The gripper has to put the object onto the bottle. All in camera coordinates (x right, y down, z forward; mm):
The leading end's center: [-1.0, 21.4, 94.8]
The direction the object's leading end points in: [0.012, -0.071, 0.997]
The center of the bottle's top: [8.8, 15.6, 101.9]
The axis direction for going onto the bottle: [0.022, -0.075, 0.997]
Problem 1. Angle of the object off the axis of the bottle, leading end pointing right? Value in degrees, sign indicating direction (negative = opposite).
-1
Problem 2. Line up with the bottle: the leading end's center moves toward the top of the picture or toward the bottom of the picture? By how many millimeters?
up, 5 mm
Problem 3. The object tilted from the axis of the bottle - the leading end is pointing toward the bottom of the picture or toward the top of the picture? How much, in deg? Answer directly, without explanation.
0°
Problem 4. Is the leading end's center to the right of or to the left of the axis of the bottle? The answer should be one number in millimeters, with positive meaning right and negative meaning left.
-10
